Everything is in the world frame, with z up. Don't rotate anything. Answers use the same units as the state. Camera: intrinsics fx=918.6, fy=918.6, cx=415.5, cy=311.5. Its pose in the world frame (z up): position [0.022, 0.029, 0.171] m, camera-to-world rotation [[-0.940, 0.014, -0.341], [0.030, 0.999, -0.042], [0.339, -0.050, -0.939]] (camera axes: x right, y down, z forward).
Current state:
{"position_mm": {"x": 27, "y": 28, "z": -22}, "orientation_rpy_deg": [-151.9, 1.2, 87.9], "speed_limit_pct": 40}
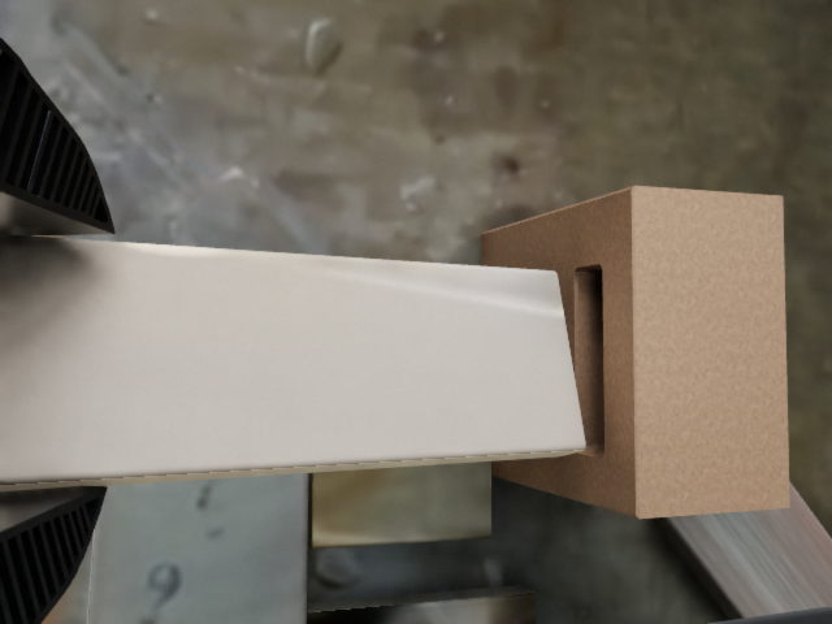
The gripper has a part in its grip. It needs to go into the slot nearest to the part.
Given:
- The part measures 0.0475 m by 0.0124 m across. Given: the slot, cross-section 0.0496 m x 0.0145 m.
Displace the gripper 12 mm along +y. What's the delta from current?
{"x": 0, "y": 12, "z": 0}
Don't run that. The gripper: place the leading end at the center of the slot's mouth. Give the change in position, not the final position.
{"x": -8, "y": 0, "z": 2}
